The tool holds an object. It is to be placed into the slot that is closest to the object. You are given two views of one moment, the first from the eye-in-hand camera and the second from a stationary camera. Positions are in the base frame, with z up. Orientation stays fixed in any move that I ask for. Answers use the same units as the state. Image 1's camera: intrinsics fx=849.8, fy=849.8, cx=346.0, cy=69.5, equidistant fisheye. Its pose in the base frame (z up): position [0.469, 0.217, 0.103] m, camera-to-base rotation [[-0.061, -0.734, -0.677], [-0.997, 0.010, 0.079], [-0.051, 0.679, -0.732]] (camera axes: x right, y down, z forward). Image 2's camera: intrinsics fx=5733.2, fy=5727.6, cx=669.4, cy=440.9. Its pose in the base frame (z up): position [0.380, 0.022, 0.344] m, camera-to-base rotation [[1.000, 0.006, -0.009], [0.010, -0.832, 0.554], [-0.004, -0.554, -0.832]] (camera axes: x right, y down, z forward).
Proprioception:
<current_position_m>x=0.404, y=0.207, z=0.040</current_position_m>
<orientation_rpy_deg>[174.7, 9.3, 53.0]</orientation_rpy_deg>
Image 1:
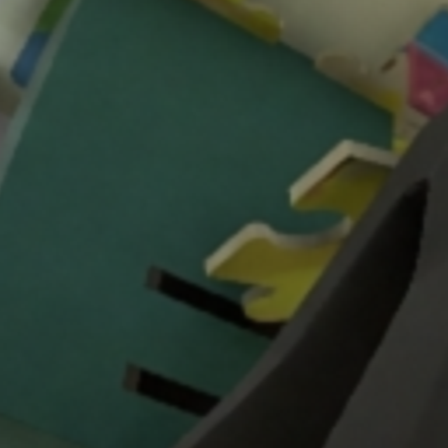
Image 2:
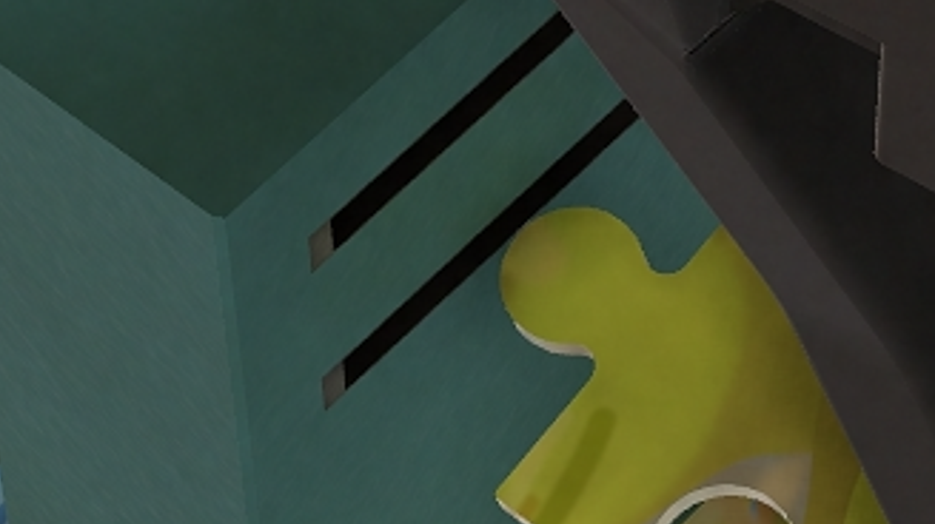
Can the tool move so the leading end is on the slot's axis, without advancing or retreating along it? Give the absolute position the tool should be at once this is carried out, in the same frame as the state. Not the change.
x=0.404, y=0.207, z=0.041

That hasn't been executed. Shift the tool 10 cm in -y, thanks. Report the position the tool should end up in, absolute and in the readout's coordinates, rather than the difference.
x=0.404, y=0.107, z=0.040
